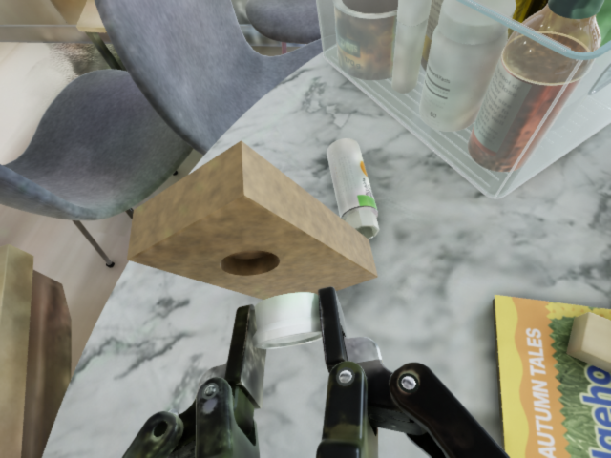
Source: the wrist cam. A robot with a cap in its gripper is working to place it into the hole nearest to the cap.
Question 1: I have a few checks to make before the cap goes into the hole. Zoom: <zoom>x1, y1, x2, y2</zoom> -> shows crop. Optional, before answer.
<zoom>210, 160, 440, 390</zoom>
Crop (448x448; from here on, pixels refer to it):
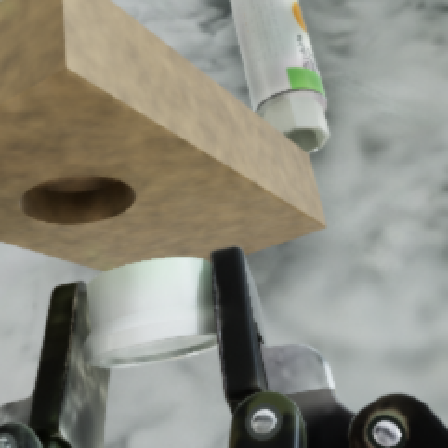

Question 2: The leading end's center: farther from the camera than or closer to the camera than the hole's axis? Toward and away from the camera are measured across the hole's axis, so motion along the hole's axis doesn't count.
closer

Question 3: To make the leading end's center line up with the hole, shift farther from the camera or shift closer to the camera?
farther
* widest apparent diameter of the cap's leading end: 127 px
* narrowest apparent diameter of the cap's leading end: 30 px

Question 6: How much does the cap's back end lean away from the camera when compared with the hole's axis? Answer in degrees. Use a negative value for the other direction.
+4
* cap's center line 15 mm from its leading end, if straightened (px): (157, 342)
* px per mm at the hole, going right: 3.8
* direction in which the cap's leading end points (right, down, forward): [-0.17, -0.89, 0.42]
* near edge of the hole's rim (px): (73, 176)
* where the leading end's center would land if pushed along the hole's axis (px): (138, 168)
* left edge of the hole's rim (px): (19, 207)
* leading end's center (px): (149, 276)

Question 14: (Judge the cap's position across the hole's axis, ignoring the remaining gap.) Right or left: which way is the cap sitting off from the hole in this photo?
right
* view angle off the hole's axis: 66 degrees
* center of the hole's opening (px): (78, 201)
